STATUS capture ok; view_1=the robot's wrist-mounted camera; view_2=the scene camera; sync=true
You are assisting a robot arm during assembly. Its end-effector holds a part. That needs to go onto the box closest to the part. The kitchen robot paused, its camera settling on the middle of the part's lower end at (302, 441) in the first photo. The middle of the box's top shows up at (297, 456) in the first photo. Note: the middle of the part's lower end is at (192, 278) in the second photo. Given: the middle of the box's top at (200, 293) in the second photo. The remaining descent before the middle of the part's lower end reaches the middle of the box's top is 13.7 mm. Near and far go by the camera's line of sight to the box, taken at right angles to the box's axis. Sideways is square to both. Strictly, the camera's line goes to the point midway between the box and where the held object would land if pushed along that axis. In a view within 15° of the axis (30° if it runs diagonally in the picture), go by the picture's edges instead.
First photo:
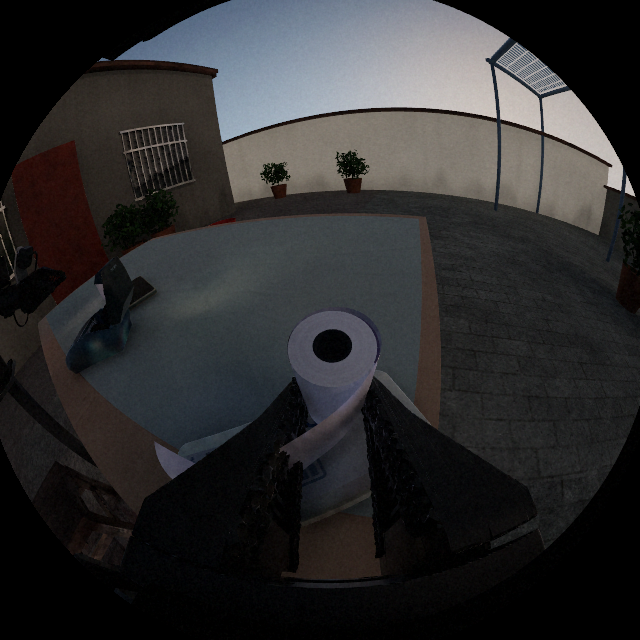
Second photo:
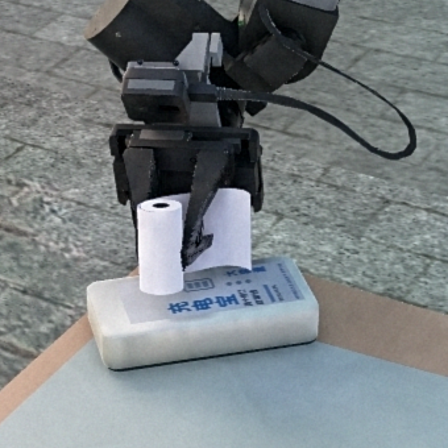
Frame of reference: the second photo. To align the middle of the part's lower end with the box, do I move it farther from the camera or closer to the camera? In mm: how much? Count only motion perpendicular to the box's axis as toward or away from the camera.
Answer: 2.2 mm farther
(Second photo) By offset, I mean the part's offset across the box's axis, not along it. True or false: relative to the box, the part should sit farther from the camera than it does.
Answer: True
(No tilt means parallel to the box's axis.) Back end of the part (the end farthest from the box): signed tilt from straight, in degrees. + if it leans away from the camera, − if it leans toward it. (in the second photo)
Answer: 14°
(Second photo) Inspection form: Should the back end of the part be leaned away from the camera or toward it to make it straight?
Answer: The back end should be leaned 14° toward the camera.
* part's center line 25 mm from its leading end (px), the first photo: (293, 431)
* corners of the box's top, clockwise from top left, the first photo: (176, 445), (380, 365), (444, 439), (191, 545)
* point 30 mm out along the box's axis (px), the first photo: (283, 433)
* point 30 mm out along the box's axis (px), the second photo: (199, 256)
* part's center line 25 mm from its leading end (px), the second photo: (191, 242)
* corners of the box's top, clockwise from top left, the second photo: (85, 281), (289, 253), (320, 306), (105, 336)
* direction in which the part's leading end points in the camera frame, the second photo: [0.06, 0.97, 0.24]
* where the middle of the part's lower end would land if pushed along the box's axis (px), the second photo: (192, 295)
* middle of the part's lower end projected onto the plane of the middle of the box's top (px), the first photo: (307, 451)
